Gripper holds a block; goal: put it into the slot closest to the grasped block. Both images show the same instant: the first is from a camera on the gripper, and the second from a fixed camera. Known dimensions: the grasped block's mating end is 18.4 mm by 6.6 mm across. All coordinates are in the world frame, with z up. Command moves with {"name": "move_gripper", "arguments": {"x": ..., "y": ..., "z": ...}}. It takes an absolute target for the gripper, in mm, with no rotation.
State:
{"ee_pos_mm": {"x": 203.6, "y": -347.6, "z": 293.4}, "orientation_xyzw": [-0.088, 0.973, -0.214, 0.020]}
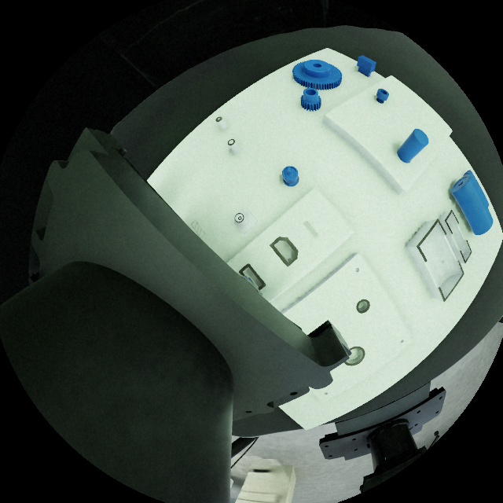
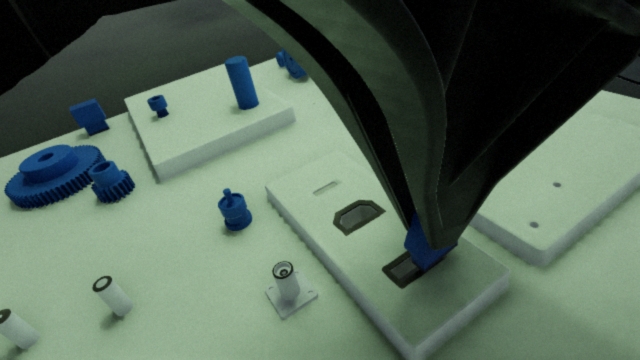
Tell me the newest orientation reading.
[-0.088, 0.973, -0.214, 0.020]
